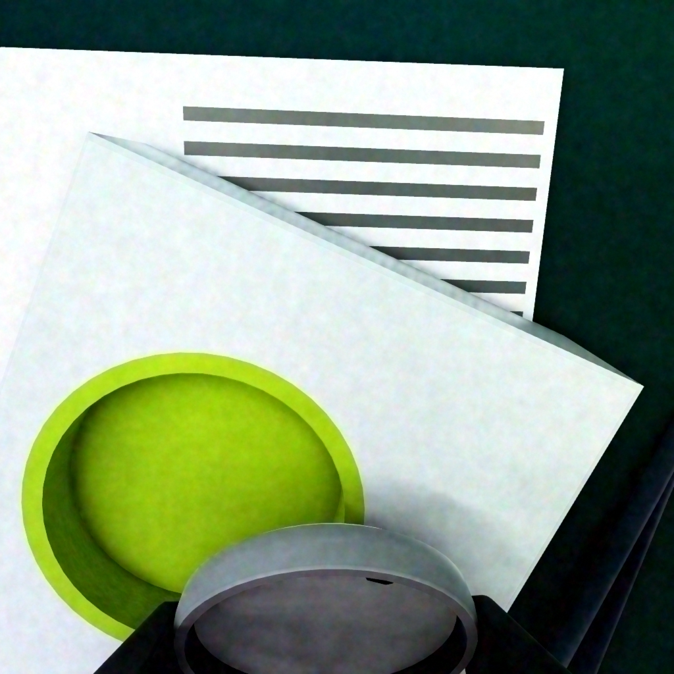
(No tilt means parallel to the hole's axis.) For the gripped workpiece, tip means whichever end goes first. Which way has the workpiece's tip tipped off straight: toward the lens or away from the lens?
Toward the lens, by 23°.
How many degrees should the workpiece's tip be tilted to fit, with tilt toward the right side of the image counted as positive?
4°
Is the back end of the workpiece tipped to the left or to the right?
right
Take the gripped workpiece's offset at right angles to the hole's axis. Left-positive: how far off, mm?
-24.6 mm
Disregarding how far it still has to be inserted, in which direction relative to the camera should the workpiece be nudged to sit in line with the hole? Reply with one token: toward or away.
toward
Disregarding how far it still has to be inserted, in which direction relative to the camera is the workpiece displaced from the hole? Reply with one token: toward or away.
away
